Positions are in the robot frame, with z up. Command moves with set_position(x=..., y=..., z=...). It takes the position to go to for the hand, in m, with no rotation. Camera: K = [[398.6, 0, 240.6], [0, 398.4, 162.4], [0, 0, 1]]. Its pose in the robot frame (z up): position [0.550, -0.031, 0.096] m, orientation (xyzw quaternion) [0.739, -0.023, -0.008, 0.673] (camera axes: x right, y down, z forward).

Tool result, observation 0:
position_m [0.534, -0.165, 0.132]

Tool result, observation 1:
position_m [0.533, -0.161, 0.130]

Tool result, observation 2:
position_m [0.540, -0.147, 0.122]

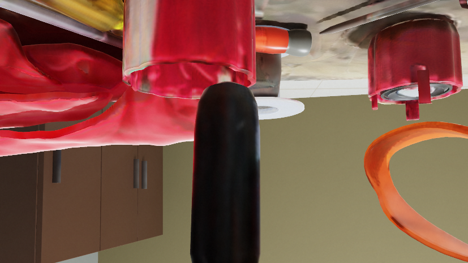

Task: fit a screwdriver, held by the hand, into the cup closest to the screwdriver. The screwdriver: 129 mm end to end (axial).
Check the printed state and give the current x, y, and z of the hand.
[0.540, -0.147, 0.122]
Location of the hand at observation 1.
[0.533, -0.161, 0.130]
